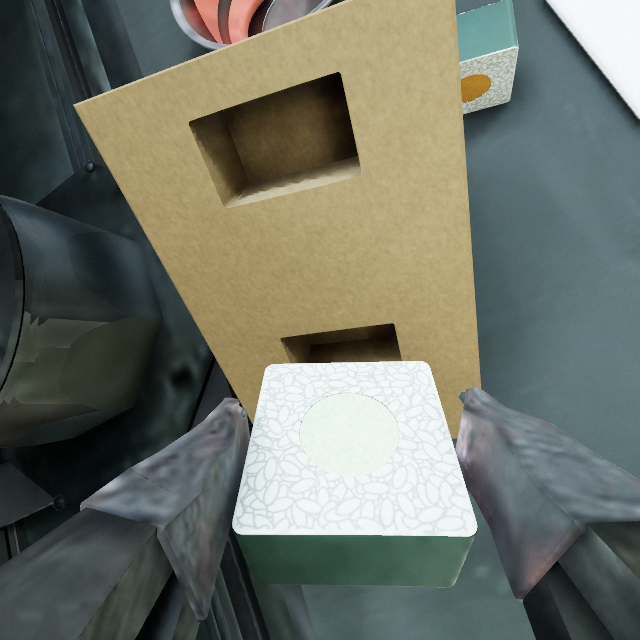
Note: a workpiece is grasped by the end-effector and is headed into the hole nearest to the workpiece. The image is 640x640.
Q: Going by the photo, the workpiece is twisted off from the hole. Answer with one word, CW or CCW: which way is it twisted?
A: CW

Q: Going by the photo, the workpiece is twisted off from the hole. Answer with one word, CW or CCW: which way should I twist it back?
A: CCW

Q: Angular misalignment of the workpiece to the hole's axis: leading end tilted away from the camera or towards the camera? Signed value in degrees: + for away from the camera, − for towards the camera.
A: -0.4

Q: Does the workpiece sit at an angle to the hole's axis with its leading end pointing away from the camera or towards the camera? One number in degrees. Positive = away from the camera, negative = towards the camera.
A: -0.4

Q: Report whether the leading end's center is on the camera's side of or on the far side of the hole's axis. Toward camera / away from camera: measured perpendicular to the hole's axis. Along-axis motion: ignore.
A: camera's side

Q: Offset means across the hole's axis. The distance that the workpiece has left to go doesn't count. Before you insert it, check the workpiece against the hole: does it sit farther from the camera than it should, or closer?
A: Closer

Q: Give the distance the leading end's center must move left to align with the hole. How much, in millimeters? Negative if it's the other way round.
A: +2.7

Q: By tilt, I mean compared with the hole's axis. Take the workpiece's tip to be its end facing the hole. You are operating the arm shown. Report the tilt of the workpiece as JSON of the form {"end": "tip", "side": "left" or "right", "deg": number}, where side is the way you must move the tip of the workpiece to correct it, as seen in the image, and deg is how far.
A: {"end": "tip", "side": "right", "deg": 7.3}

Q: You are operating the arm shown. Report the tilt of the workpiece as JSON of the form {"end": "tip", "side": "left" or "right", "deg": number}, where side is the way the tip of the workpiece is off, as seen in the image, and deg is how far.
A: {"end": "tip", "side": "left", "deg": 7.3}

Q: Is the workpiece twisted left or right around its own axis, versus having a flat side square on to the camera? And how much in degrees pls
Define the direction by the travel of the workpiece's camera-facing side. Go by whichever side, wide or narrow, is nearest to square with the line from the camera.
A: right, 0.5 degrees

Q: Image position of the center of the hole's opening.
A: (342,356)

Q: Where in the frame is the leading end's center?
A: (346,392)

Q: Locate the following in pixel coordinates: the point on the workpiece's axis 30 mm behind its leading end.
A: (350,519)

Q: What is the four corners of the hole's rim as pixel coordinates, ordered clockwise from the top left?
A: (279,337), (393,322), (405,375), (299,384)

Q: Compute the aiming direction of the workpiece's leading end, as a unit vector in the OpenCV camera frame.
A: [0.03, -0.61, 0.79]

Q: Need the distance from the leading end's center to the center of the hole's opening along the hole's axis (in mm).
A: 31.0 mm

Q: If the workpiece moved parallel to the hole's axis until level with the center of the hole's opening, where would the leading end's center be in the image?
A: (357,318)

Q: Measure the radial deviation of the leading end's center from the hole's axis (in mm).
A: 16.8 mm
